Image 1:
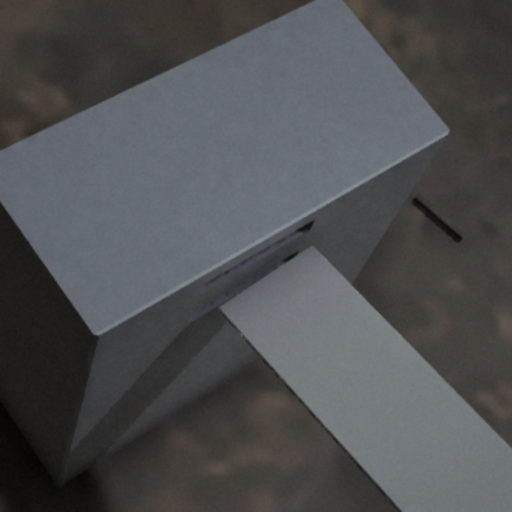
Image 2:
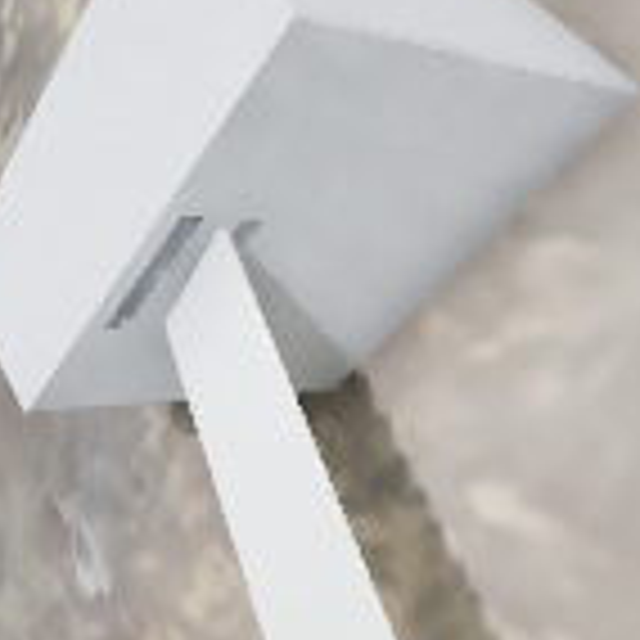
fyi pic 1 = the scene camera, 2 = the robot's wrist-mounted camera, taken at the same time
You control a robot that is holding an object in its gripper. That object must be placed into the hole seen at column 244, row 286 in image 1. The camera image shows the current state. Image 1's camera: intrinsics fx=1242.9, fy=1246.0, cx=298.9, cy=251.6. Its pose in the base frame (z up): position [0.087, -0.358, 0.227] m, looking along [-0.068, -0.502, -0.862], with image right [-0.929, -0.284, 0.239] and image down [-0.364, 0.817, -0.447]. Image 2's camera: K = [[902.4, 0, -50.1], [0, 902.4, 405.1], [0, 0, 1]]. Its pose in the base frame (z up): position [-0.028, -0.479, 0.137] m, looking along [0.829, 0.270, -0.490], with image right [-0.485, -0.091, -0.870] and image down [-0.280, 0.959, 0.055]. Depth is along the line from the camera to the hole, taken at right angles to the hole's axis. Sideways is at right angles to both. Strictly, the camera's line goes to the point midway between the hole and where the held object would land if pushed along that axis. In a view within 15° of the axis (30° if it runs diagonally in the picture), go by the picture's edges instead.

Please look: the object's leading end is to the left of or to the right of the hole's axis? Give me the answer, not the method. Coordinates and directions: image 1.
right
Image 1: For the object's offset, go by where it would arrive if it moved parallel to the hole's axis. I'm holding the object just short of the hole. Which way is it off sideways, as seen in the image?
Right.
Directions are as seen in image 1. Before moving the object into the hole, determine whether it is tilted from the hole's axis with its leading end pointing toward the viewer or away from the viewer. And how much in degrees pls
14.7 degrees away
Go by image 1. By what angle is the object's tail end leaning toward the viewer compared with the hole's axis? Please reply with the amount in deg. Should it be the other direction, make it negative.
14.7
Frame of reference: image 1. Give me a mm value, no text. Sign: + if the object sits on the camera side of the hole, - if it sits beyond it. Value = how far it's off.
5
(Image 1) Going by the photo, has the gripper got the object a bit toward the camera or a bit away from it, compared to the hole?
A bit toward the camera, 5 mm.
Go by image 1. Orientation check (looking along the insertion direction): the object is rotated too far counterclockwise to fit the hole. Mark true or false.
True
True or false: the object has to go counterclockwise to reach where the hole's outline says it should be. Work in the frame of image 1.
False.
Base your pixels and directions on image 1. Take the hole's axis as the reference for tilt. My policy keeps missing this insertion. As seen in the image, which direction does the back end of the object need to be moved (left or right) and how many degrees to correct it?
Left, 5.6 degrees
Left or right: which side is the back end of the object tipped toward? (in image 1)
Right
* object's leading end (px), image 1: (265, 277)
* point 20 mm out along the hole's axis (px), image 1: (309, 374)
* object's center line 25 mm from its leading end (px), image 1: (356, 372)
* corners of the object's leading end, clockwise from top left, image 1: (218, 307), (310, 244), (311, 248), (219, 310)
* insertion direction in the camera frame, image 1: [-0.59, -0.77, 0.24]
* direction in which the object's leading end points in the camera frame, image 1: [-0.62, -0.63, 0.47]
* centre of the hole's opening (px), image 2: (209, 276)
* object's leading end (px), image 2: (193, 279)
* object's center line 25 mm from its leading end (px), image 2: (239, 403)
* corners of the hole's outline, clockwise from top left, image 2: (243, 218), (264, 220), (179, 327), (160, 328)
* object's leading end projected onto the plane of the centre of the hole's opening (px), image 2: (186, 269)
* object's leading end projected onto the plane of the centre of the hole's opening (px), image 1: (258, 267)
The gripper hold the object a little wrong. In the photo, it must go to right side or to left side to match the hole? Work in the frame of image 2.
Right side
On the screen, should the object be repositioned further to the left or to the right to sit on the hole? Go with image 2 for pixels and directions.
It should be repositioned further to the right.
